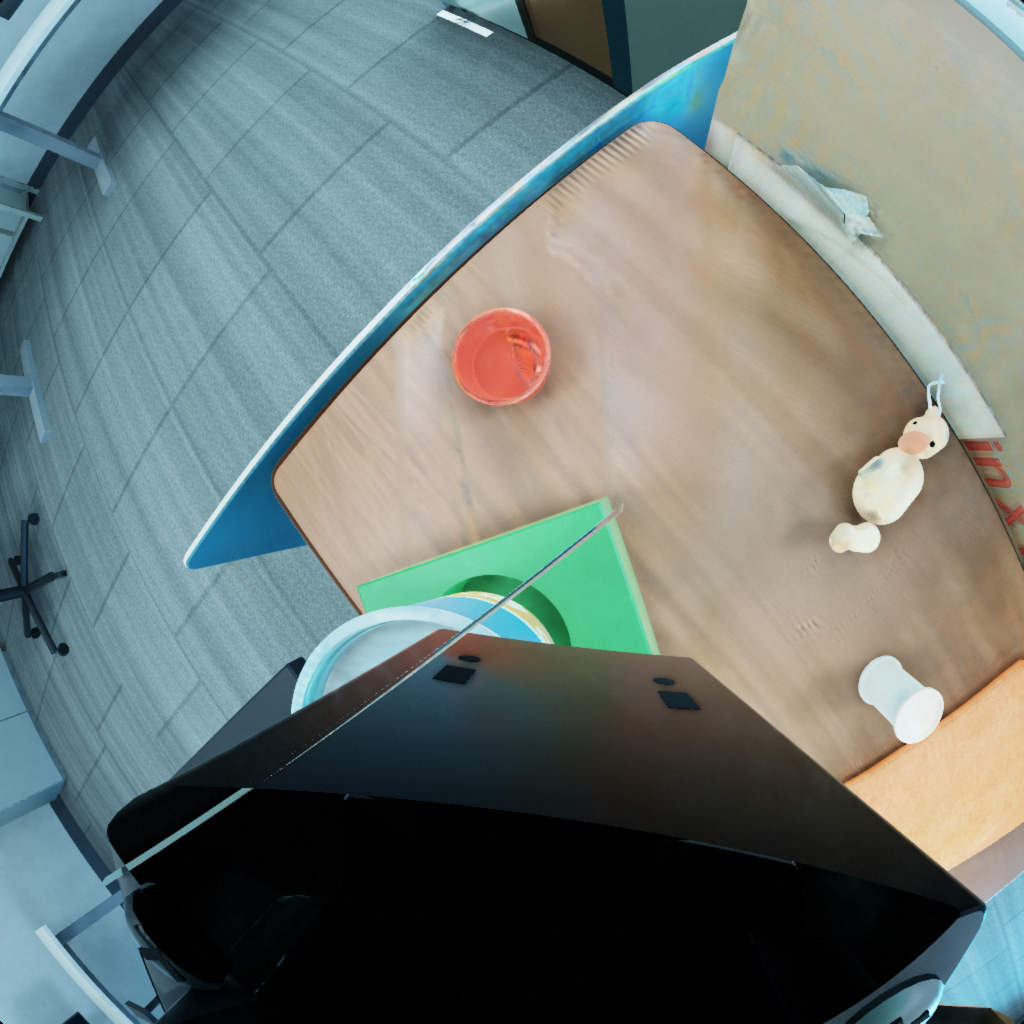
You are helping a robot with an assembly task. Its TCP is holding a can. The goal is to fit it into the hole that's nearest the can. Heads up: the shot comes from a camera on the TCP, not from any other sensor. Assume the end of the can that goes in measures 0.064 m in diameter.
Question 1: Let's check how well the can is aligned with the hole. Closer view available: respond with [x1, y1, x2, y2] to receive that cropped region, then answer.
[390, 530, 660, 800]
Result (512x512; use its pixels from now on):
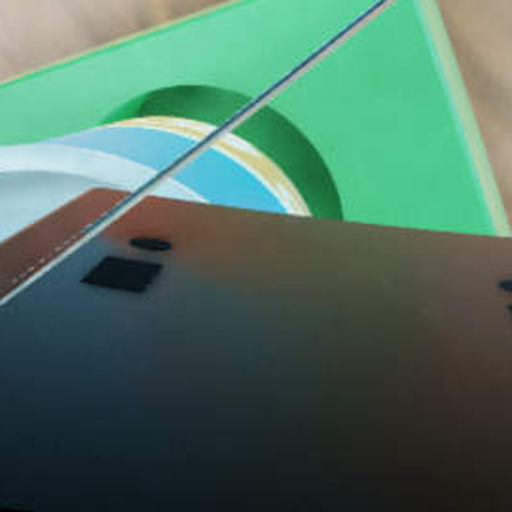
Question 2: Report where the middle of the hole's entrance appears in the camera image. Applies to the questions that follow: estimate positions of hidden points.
(200, 225)
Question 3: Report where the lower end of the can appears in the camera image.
(162, 275)
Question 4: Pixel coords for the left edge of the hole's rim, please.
(67, 211)
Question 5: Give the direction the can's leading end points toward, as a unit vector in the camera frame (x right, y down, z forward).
[0.10, 0.10, 0.99]
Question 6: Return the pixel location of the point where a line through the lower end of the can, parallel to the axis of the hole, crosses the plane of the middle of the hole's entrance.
(200, 229)
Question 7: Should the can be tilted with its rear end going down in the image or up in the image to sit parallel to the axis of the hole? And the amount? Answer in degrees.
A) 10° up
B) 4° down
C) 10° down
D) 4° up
C
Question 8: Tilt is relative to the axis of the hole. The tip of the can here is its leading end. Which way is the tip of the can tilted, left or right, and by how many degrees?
Left, 8 degrees
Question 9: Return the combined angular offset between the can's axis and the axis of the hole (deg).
13°
